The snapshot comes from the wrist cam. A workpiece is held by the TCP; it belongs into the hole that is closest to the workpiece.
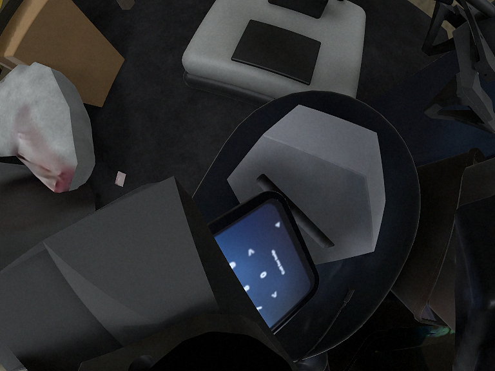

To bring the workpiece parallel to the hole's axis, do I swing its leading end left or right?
Left
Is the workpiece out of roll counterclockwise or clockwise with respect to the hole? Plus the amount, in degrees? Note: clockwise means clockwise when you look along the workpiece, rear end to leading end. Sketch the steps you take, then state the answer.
Across its leading end, its midline runs from (279, 194) to (316, 277)
Matched to the hole, that would run from (272, 197) to (324, 278)
So it's rolled about 15° clockwise
Answer: 15 deg clockwise
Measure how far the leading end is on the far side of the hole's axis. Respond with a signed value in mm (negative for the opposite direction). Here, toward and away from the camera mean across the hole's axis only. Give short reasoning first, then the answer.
Leading end at (300, 239), hole at (296, 214)
Gap along the axis ≈ 29.8 mm
Pushed straight in, it lands at (317, 209)
Its miss has a component of 14.7 px closer to the camera
Scale that way ≈ 0.83 px/mm
Offset = 14.7 / 0.83 = 17.7 mm
Answer: -17.7
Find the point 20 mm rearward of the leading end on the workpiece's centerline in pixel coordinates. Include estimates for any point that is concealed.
(279, 257)
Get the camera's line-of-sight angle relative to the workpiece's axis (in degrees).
57
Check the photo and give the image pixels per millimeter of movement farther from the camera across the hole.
0.8
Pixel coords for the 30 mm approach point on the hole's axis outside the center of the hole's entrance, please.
(278, 242)
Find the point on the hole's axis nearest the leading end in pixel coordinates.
(278, 241)
